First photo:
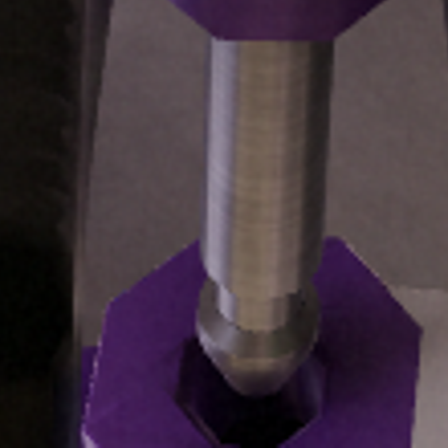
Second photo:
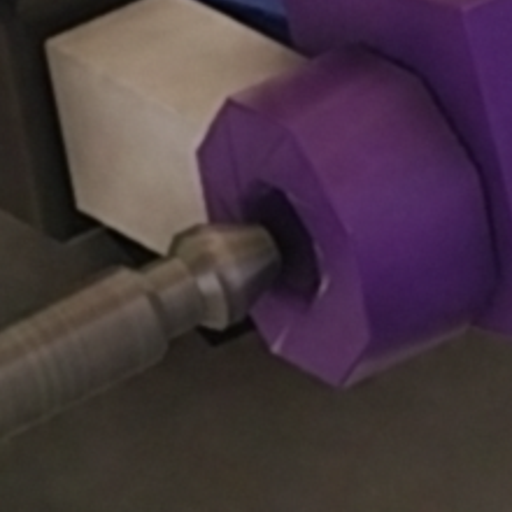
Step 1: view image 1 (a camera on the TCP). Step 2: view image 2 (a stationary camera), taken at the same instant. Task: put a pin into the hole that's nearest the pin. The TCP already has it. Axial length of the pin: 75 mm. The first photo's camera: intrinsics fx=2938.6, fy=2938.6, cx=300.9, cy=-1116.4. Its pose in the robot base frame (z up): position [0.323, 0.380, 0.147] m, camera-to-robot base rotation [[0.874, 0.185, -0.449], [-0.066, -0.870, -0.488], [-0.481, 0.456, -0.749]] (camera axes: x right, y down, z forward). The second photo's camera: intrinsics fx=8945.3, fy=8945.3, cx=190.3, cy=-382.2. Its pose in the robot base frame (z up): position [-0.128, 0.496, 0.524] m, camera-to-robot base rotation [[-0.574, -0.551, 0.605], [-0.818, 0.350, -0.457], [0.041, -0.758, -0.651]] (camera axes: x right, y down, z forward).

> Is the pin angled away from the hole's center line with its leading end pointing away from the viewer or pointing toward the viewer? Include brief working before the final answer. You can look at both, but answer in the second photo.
If it were straight, the pin would be seen about 65° from end-on
It's seen about 71° from end-on
Its rear end leans 71 - 65 = 6° away from the viewer, so its leading end points toward the viewer
Answer: toward
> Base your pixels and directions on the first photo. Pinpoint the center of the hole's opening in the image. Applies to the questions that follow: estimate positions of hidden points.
[256, 379]
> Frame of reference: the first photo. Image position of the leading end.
[256, 371]
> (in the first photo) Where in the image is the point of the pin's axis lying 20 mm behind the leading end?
[265, 155]
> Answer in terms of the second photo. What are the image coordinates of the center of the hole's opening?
[281, 242]
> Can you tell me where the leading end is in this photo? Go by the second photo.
[269, 246]
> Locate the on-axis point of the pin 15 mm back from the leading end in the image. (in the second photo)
[99, 331]
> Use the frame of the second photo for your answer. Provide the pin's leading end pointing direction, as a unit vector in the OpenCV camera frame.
[0.85, -0.40, 0.35]
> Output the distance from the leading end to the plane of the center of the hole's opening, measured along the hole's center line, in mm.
1.1
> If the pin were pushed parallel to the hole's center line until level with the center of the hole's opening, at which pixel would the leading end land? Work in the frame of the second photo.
[280, 240]
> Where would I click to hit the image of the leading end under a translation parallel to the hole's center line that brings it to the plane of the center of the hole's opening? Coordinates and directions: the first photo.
[257, 381]
